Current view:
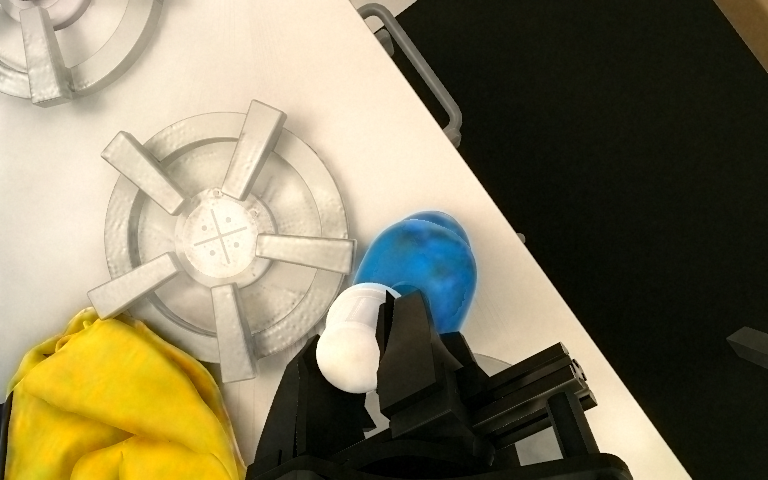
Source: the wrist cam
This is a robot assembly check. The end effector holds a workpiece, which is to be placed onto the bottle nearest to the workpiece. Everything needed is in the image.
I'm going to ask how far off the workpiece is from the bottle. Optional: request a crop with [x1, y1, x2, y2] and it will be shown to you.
[310, 230, 470, 390]
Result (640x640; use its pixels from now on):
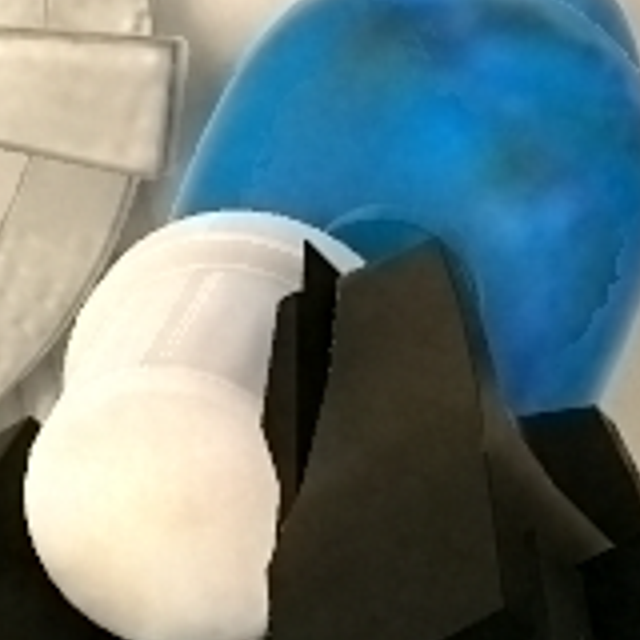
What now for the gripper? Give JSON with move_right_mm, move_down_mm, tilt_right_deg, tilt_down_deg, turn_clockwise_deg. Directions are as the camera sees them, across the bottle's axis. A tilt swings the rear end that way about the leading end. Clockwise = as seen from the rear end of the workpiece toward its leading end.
{"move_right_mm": 8.9, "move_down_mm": -2.7, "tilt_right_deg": 6, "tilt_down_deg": -13, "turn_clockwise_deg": 0}
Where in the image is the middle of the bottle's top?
(380, 318)
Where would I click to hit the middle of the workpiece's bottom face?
(250, 372)
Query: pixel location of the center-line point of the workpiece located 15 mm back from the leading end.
(202, 460)
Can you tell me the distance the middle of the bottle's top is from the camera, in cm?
17.3 cm
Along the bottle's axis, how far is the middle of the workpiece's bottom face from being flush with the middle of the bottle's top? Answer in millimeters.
Unclear when looking along the axis: roughly 1 to 19 mm. A side view would settle it.
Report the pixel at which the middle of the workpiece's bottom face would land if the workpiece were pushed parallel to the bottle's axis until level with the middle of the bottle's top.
(265, 352)
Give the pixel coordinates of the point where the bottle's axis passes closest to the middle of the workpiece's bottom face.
(372, 337)
